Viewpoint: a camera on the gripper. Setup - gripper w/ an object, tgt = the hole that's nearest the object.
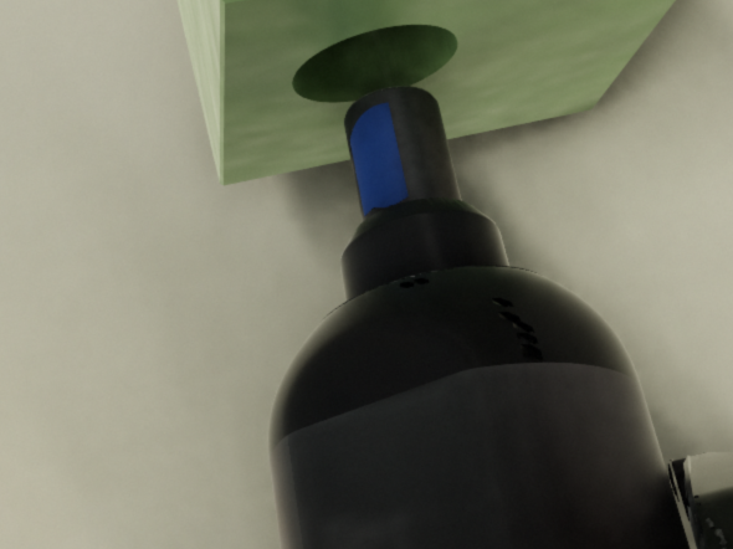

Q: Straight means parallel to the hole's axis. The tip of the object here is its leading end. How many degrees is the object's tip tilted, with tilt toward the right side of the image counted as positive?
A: 3°

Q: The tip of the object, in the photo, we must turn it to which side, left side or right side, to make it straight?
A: left

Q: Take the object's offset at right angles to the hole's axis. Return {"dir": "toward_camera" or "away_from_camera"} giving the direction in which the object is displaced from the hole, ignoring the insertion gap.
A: {"dir": "away_from_camera"}

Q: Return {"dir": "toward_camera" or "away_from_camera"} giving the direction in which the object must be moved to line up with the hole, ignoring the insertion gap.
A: {"dir": "toward_camera"}

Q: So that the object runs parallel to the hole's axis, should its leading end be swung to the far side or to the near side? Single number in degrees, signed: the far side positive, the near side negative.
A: -12

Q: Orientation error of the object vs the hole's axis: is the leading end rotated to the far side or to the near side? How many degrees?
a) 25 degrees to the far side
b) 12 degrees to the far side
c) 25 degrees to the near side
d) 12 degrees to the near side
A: b

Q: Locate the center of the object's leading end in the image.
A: (390, 111)

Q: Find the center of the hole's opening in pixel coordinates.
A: (375, 65)

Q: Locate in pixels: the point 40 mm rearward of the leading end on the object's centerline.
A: (469, 477)

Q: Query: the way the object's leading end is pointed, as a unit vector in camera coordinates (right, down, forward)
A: [-0.19, -0.85, 0.49]

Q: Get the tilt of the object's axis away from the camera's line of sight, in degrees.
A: 58 degrees

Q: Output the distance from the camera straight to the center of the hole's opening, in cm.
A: 12.1 cm

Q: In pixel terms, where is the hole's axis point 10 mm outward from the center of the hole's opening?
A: (401, 154)

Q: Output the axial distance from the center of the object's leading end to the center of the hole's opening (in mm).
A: 2.9 mm

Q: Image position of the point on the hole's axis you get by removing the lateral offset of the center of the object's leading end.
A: (383, 91)

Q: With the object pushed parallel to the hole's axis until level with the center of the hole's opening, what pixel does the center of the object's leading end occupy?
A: (383, 87)
